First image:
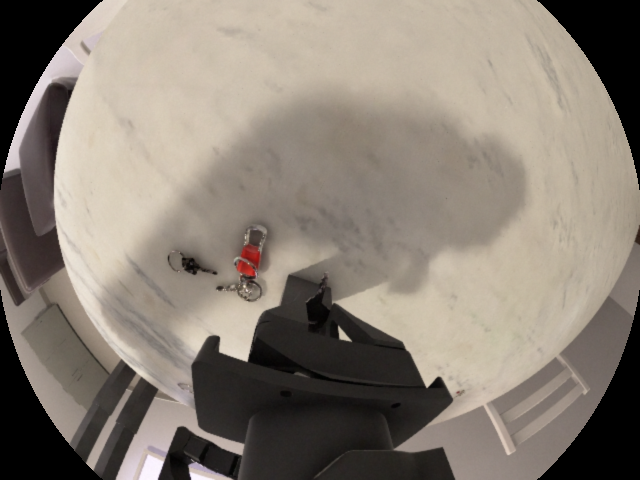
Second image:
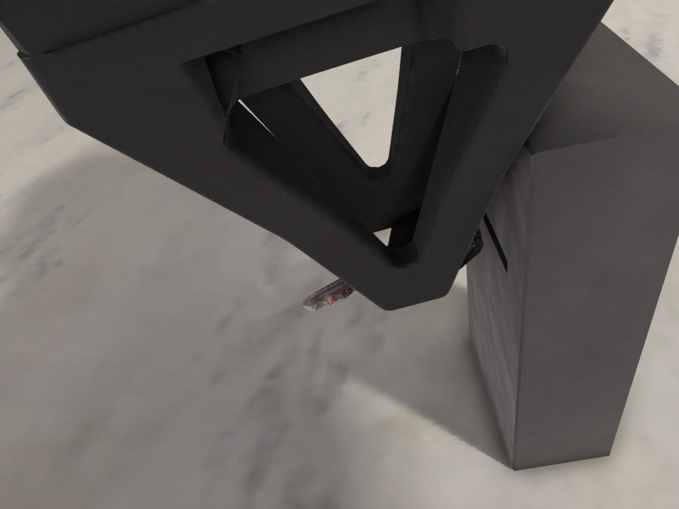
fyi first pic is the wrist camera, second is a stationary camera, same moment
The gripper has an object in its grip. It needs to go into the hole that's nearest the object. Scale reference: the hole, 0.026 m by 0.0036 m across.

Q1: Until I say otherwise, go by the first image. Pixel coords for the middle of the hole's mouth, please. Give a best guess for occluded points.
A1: (304, 327)

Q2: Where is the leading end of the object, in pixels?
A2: (308, 326)

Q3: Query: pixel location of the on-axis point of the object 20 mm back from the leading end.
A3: (316, 303)

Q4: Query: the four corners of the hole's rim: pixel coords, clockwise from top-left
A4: (288, 321), (320, 330), (320, 333), (288, 324)

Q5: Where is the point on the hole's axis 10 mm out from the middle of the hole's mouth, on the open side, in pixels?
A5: (308, 319)

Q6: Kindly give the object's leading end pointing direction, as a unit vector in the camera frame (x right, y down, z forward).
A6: [-0.31, 0.95, -0.01]

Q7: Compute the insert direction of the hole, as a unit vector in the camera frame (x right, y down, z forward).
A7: [-0.35, 0.87, 0.35]

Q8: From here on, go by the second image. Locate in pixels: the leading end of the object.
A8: (475, 219)

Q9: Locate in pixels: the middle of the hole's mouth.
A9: (489, 226)

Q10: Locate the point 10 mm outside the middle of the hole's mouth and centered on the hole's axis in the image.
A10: (443, 235)

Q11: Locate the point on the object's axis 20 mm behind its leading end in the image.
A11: (395, 259)

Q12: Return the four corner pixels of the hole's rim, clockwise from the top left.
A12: (473, 185), (507, 261), (507, 274), (473, 197)

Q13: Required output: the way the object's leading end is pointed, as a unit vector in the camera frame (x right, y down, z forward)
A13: [0.84, -0.45, -0.30]

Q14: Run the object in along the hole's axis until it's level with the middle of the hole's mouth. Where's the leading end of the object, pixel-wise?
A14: (485, 217)

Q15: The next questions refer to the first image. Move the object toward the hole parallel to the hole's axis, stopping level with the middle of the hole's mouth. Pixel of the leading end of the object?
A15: (307, 328)

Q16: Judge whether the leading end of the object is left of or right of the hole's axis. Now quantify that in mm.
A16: 2.7 mm right

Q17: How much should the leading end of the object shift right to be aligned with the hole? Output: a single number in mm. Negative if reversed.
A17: -2.7

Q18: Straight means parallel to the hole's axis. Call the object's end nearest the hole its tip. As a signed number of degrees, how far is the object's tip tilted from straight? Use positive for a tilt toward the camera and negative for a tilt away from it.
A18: +20°

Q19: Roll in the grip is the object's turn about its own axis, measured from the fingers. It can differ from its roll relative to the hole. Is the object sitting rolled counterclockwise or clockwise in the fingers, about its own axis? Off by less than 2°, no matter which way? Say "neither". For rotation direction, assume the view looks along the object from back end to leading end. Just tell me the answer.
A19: neither

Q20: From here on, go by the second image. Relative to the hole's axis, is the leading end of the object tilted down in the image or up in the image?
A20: Up

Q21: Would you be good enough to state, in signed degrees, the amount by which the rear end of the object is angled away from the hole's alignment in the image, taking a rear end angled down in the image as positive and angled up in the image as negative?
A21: +16°
